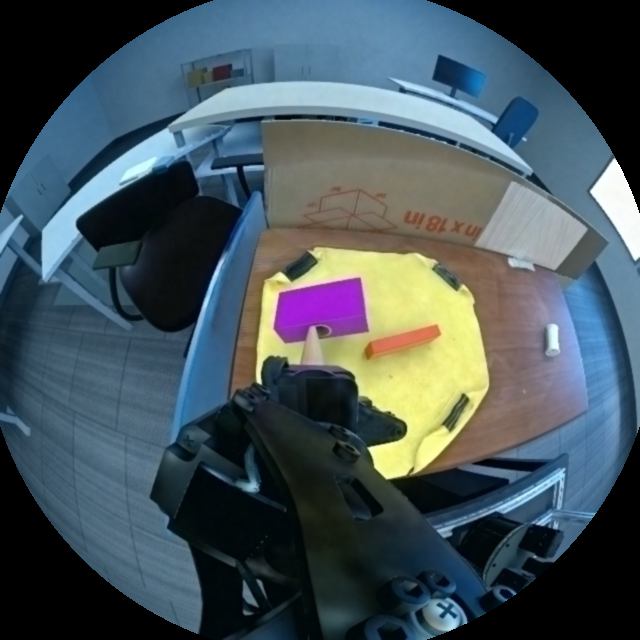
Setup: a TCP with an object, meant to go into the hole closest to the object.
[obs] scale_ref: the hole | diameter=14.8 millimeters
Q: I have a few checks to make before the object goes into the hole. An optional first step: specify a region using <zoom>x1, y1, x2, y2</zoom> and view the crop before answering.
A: <zoom>240, 280, 340, 380</zoom>
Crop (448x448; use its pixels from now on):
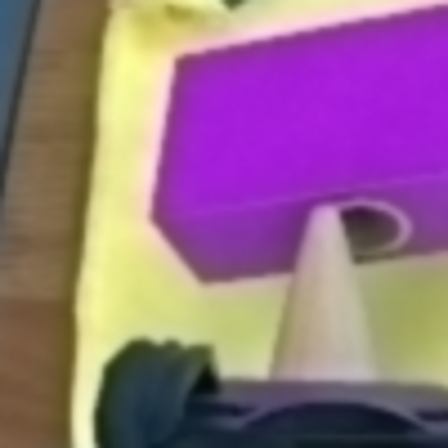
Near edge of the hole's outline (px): [362, 206]
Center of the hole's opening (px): [361, 229]
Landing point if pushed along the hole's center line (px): [325, 203]
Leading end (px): [325, 204]
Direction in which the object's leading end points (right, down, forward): [0.02, -0.95, 0.32]

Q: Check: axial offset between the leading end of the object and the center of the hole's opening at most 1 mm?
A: Yes
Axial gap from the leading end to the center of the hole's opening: 0.2 mm

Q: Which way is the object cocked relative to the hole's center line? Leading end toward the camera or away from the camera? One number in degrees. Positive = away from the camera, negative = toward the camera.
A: -18

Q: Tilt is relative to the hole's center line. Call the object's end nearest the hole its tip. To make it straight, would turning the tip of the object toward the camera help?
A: No

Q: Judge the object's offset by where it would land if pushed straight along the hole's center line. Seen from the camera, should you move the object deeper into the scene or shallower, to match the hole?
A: Deeper

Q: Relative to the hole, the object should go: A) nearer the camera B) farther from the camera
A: B
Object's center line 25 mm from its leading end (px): [320, 343]
